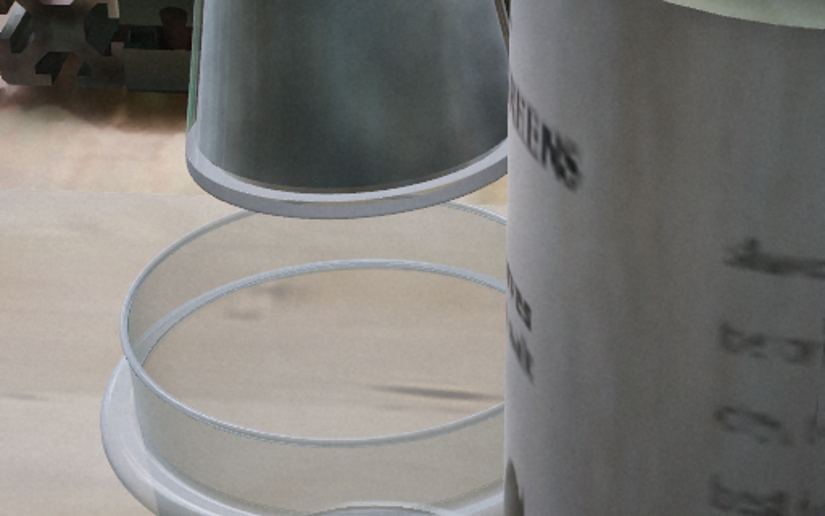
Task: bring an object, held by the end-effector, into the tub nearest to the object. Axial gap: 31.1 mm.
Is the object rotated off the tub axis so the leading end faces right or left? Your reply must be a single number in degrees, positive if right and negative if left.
2.9
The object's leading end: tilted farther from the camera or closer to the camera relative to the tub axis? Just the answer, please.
Closer
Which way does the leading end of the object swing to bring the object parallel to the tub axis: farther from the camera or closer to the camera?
Farther
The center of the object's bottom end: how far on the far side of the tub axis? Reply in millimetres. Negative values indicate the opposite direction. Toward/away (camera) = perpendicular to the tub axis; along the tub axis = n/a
4
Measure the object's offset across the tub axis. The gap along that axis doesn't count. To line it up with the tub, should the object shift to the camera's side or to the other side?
the camera's side
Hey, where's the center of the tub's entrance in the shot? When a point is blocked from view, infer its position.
(353, 306)
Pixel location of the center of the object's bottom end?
(360, 146)
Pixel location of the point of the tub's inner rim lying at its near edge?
(358, 437)
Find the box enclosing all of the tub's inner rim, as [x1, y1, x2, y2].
[127, 194, 577, 437]
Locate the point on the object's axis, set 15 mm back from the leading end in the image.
(353, 67)
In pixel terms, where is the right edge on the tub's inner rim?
(581, 297)
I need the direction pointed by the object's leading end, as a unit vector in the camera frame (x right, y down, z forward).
[0.08, 0.90, 0.44]
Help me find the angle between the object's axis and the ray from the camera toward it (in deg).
66.6
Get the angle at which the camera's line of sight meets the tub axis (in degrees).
58.1
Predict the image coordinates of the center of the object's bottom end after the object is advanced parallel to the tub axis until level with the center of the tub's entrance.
(366, 294)
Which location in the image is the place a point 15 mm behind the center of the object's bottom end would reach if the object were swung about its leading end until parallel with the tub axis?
(357, 70)
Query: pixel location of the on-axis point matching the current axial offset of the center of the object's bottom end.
(347, 157)
